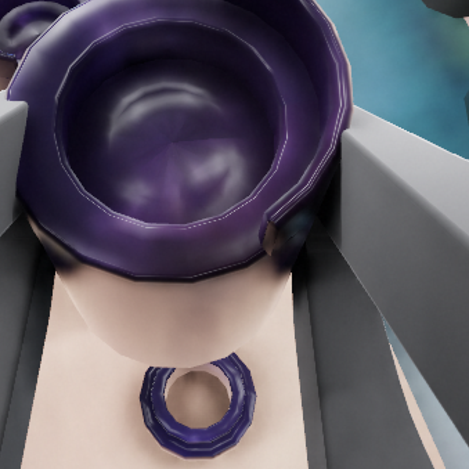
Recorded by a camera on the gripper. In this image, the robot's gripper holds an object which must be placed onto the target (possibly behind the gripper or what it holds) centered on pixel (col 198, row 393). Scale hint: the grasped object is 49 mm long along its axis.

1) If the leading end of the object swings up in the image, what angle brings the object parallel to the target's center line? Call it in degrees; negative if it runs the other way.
-4

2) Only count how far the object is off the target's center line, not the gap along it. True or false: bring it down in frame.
True

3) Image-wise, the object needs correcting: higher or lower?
Lower

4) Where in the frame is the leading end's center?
[176, 258]

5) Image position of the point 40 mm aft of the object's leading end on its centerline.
[171, 131]

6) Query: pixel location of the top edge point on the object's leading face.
[178, 158]

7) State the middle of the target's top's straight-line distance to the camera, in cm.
17.4 cm

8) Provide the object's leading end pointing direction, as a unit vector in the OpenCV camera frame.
[-0.03, 0.37, 0.93]

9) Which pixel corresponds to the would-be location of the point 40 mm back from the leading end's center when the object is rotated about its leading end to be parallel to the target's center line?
[169, 107]

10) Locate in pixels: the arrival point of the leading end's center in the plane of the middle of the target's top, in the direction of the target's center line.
[182, 367]
